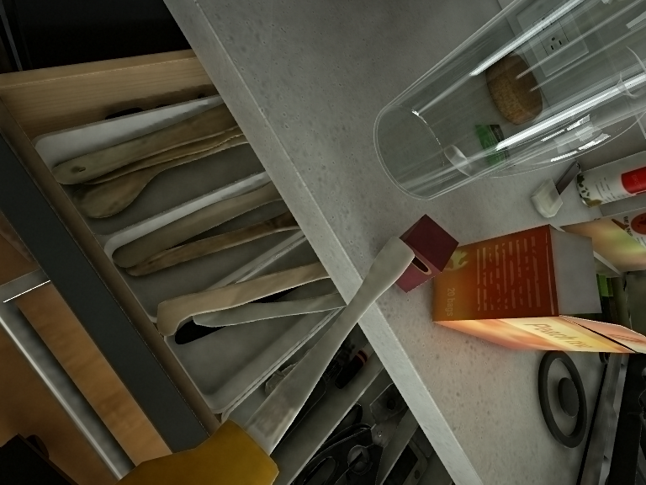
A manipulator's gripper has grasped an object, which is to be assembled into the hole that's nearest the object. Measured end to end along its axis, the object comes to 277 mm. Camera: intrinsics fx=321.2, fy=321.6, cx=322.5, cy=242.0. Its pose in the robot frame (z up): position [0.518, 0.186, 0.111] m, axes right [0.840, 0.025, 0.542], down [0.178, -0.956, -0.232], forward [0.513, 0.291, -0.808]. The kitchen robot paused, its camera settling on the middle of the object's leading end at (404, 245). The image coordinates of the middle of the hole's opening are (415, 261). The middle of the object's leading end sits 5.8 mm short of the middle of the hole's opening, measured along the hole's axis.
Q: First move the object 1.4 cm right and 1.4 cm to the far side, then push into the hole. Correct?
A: Not yet. Swing the object's back end 5.9 degrees to the far side, pivoting on its leading end. Then make that move, and slide it straight in.

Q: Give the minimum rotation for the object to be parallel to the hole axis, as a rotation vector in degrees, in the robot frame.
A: [4, -4, 2]

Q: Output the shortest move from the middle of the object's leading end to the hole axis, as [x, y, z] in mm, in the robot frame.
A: [13.9, -12.8, -5.4]

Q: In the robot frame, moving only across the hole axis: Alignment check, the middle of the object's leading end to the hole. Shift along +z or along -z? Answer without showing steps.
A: -z

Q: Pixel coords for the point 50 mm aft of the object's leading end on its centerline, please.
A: (373, 286)

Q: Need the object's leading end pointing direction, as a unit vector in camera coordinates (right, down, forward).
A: [0.56, -0.53, 0.64]

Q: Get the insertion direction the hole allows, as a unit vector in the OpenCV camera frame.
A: [0.59, -0.58, 0.56]

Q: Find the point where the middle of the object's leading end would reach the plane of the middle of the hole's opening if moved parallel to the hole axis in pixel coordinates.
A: (407, 240)

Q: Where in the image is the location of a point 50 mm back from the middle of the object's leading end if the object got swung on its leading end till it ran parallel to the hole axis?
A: (370, 290)
